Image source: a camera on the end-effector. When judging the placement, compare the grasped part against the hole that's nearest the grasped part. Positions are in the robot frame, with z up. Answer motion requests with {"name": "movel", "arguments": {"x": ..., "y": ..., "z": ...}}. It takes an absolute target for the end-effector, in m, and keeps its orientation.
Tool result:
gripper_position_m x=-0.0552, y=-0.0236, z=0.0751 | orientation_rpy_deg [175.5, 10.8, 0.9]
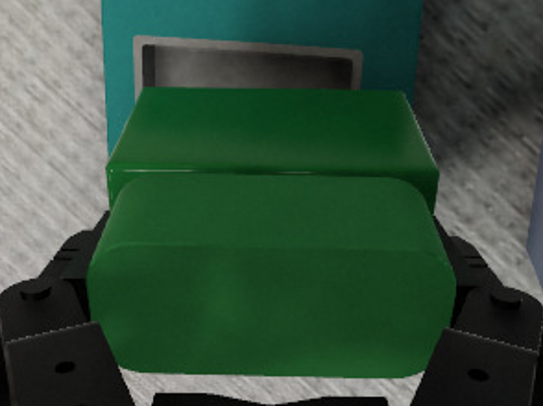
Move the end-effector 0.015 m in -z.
{"name": "movel", "arguments": {"x": -0.0552, "y": -0.0236, "z": 0.0601}}

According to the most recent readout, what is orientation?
[175.5, 10.8, 0.9]
